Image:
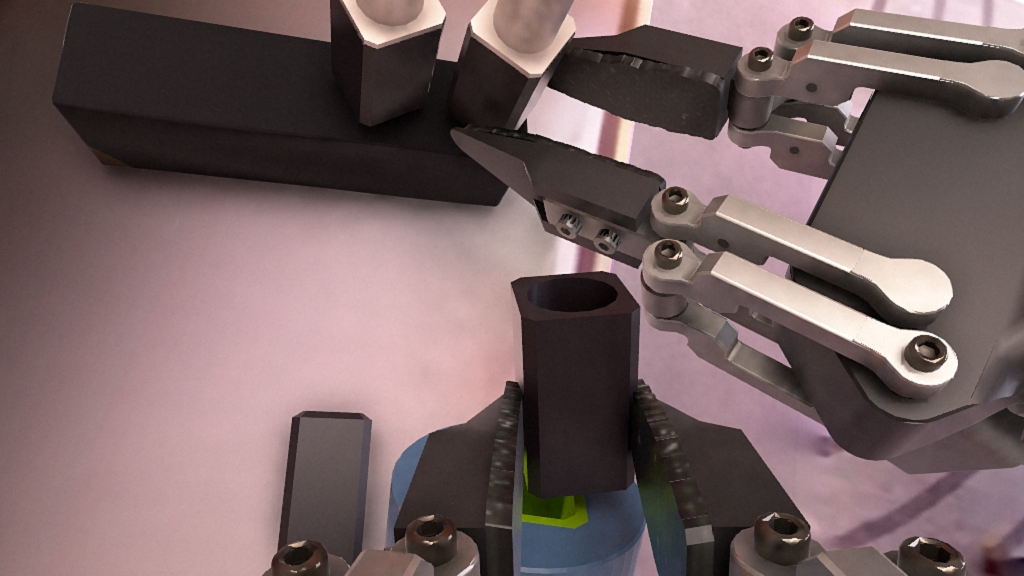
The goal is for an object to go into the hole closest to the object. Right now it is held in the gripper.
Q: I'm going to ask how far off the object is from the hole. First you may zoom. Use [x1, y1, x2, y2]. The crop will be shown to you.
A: [310, 136, 750, 576]
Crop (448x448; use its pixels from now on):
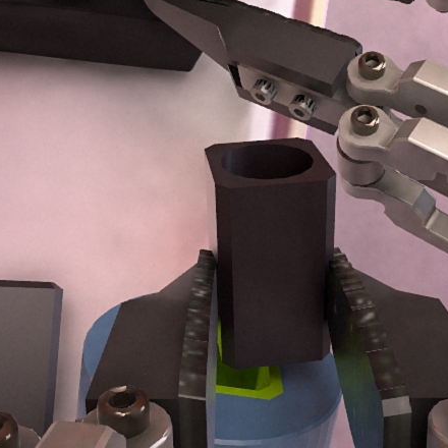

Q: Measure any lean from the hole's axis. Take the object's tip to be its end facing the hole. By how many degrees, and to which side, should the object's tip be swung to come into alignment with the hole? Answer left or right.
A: 9 degrees, left

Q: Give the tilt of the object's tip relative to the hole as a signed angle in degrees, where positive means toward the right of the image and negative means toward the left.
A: +9°

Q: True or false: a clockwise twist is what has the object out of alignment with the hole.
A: False

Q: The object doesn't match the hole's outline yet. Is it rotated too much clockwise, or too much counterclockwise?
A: It's rotated too much counterclockwise.

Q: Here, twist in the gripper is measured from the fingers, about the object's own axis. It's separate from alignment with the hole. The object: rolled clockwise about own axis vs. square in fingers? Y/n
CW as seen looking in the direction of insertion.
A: no

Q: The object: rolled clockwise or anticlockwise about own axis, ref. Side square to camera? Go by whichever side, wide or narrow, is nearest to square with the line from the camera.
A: anticlockwise

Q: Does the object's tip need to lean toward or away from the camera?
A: It needs to lean toward the camera.

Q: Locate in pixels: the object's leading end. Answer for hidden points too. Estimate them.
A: (268, 338)

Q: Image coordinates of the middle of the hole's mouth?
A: (214, 351)

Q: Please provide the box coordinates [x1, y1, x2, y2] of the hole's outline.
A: [154, 317, 271, 392]

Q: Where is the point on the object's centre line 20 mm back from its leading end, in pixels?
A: (267, 251)

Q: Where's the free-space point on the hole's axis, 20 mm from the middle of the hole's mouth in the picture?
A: (228, 263)

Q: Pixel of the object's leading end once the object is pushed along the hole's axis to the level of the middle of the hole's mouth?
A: (263, 361)

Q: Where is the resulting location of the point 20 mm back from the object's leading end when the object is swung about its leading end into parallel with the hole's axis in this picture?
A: (284, 247)

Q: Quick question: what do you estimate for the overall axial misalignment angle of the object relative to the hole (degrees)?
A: 12
